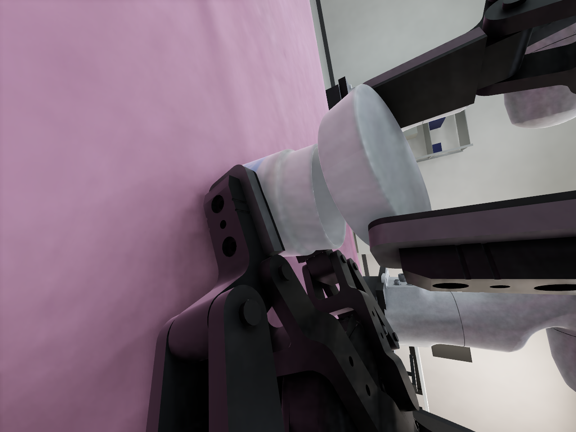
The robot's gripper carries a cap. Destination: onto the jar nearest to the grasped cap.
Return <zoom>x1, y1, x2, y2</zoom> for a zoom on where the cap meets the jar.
<zoom>210, 70, 440, 300</zoom>
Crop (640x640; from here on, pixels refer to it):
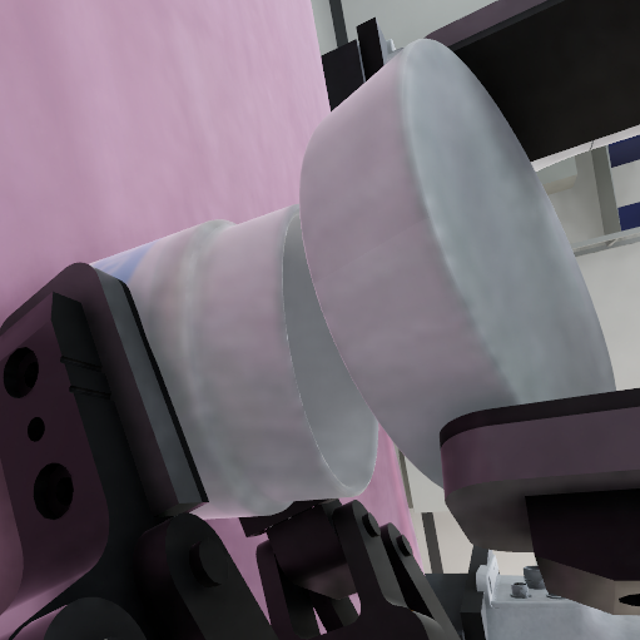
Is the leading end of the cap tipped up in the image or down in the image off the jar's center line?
down
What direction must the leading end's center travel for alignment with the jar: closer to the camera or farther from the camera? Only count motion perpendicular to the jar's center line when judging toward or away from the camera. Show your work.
Leading end at (426, 301), jar at (338, 350)
Gap along the axis ≈ 14.6 mm
Pushed straight on, it lands at (324, 325)
Its miss has a component of 9.1 px closer to the camera
Scale that way ≈ 1.85 px/mm
Offset = 9.1 / 1.85 = 4.9 mm
Answer: farther
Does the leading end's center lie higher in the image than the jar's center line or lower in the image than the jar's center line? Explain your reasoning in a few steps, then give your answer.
Leading end at (426, 301), jar at (338, 350)
Gap along the axis ≈ 14.6 mm
Pushed straight on, it lands at (324, 325)
Its miss has a component of 27.6 px up in the image
Scale that way ≈ 6.53 px/mm
Offset = 27.6 / 6.53 = 4.2 mm
Answer: higher
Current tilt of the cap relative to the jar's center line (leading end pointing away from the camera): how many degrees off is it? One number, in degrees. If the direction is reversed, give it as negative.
15
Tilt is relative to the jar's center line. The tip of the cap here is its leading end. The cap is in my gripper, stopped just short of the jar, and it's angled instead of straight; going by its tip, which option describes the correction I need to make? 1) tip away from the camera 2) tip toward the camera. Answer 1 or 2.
2
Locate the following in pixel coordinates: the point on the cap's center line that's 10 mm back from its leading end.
(501, 267)
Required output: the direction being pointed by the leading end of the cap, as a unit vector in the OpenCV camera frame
[-0.66, 0.28, 0.70]
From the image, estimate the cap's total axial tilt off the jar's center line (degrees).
19 deg
